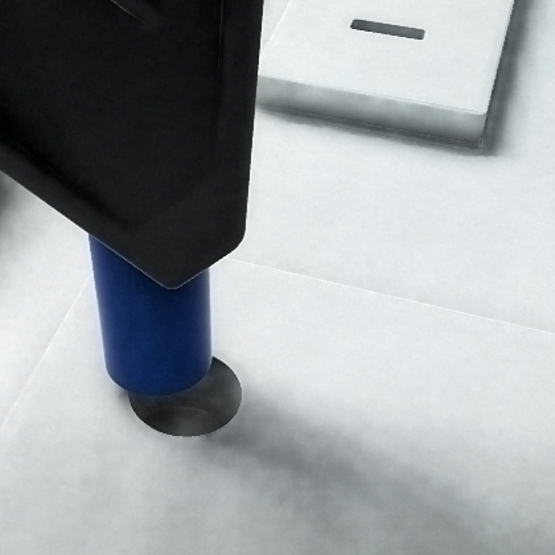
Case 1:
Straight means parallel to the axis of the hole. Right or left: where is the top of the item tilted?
left
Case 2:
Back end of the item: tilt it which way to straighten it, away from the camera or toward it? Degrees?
Toward the camera, 4.0°
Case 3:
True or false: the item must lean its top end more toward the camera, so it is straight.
True
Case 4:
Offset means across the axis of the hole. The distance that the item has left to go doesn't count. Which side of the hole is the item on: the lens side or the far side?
the far side
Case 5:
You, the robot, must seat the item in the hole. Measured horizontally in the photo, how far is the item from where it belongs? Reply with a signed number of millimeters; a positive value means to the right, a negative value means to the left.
-4.1 mm
